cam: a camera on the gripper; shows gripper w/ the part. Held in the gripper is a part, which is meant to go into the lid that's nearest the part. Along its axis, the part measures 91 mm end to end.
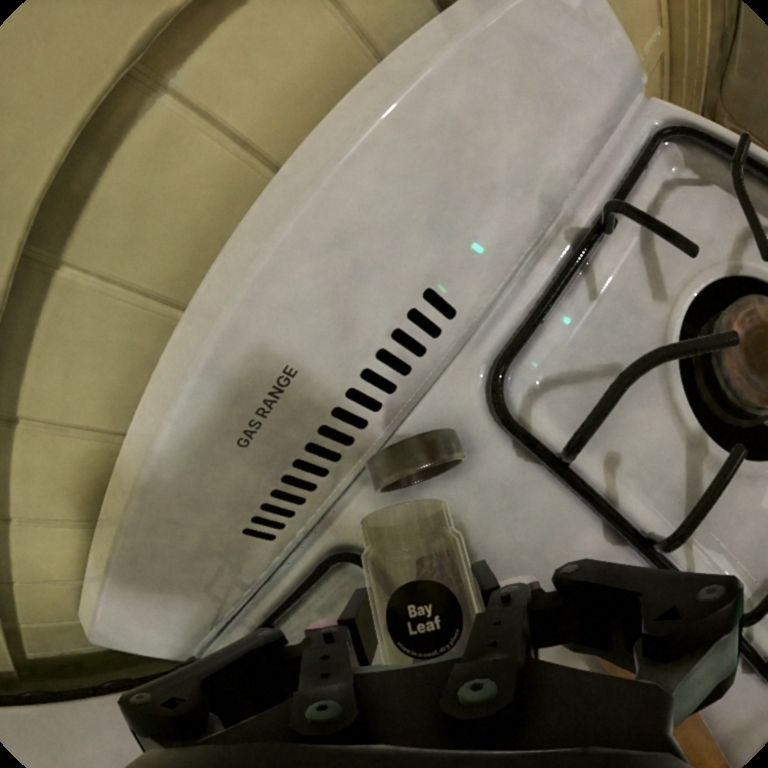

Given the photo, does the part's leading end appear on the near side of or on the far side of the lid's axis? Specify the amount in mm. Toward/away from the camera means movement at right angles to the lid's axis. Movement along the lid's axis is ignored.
Can't tell exactly from this view: probably between 17 mm to the near side and 2 mm to the near side. I'd look again from closer, or from another side.
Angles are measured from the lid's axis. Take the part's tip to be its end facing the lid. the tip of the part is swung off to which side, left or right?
right
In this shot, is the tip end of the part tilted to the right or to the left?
It's tilted to the right.
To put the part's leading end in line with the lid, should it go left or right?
right
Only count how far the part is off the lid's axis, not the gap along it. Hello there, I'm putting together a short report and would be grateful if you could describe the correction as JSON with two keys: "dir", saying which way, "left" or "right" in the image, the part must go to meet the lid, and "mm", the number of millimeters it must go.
{"dir": "right", "mm": 13}
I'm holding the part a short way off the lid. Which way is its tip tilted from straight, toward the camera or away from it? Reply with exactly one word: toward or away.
away
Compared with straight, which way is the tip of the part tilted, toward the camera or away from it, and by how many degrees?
Away from the camera, 12°
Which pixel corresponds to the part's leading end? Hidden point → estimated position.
[403, 514]
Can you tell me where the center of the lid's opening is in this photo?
[421, 476]
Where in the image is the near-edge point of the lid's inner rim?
[421, 470]
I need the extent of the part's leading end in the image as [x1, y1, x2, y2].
[360, 498, 447, 527]
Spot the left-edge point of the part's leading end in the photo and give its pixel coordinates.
[361, 524]
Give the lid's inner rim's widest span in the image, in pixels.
87
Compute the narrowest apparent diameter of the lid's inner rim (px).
11
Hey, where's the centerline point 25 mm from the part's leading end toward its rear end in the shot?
[417, 570]
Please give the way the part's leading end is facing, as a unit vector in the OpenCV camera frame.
[-0.20, -0.79, 0.58]
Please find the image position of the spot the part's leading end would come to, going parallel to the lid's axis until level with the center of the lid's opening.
[393, 485]
